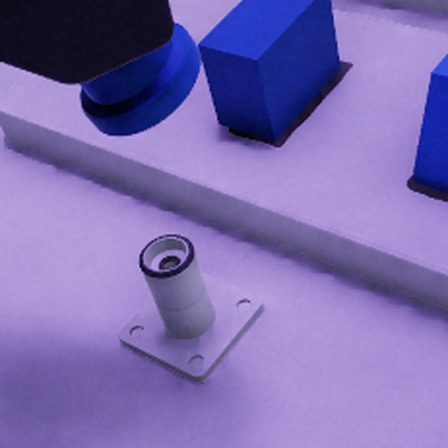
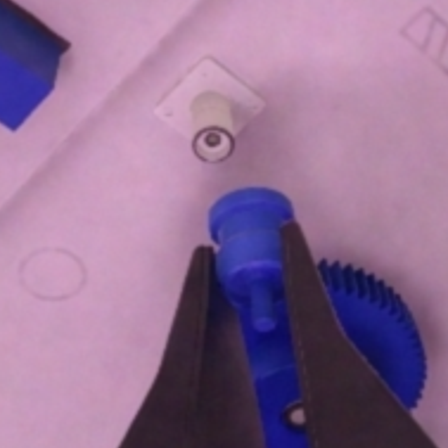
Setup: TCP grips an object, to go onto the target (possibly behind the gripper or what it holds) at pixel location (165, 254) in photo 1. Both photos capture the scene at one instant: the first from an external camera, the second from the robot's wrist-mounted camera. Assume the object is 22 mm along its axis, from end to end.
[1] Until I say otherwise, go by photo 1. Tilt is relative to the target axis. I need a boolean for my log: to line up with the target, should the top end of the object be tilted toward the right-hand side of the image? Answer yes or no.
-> yes
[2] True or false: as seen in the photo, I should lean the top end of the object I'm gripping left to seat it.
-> False
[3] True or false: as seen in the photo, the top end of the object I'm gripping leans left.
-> True
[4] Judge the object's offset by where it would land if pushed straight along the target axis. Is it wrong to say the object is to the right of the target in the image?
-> No
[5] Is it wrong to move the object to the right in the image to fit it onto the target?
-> Yes
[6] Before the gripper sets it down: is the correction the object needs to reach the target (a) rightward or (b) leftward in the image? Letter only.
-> b
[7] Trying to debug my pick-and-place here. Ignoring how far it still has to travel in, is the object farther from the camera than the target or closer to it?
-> Closer
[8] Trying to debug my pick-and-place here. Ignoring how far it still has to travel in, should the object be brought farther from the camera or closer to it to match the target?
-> Farther
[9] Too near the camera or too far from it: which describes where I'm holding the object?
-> Too near the camera.
